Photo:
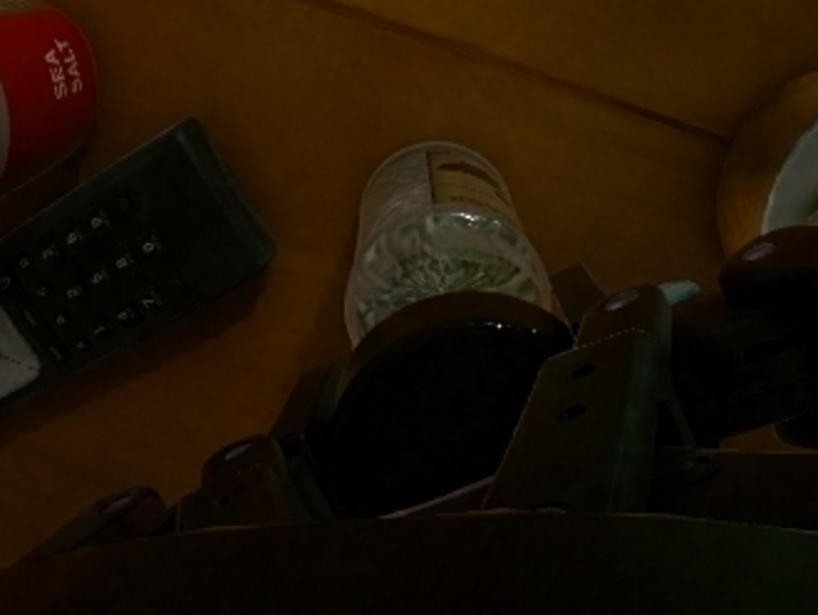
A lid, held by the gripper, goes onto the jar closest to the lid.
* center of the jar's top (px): [449, 313]
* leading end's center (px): [468, 410]
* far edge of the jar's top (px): [462, 401]
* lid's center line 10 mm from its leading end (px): [472, 441]
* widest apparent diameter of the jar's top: 206 px
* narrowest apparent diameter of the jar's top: 186 px
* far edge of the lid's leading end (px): [484, 513]
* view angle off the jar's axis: 23.9°
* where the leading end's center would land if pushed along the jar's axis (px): [454, 320]
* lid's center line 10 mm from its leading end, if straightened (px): [473, 441]

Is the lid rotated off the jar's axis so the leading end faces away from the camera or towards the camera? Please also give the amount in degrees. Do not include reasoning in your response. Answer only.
away, 0.7°

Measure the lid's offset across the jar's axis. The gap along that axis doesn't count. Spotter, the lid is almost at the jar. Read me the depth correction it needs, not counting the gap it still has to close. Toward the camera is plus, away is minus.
+2 mm
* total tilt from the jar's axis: 1.2°
